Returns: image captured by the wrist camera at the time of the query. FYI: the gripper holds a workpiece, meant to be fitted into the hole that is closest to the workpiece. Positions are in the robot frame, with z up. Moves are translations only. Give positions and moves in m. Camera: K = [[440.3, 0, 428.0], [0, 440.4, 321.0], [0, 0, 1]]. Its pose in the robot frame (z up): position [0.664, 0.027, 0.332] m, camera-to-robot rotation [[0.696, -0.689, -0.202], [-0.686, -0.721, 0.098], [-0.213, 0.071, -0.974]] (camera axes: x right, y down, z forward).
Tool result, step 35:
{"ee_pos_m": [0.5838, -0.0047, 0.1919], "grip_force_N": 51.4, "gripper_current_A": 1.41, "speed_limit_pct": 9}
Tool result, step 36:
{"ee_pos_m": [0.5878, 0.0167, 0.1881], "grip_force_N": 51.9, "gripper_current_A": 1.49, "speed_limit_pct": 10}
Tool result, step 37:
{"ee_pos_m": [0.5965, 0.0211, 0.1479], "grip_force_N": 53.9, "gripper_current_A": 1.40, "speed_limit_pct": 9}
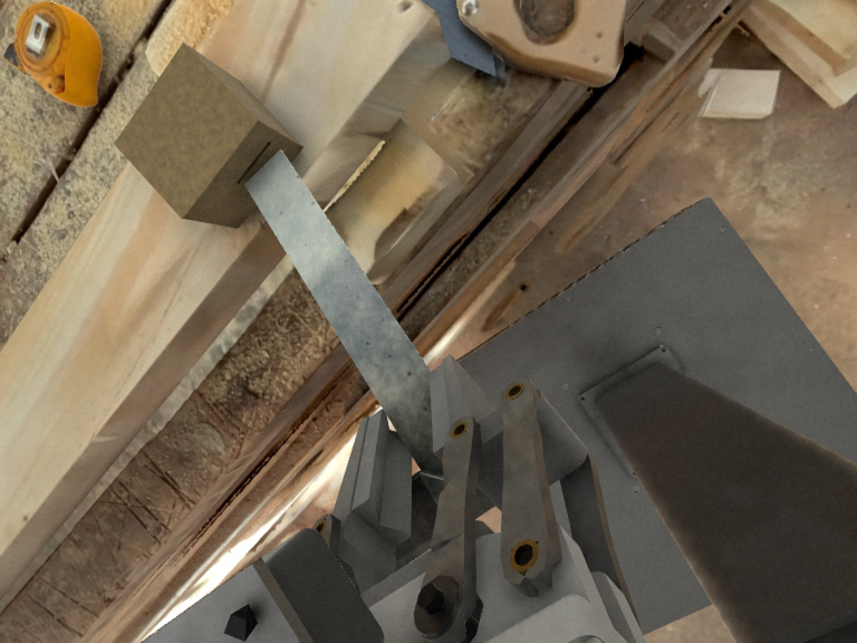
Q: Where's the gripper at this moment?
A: [0.5965, 0.0211, 0.1479]
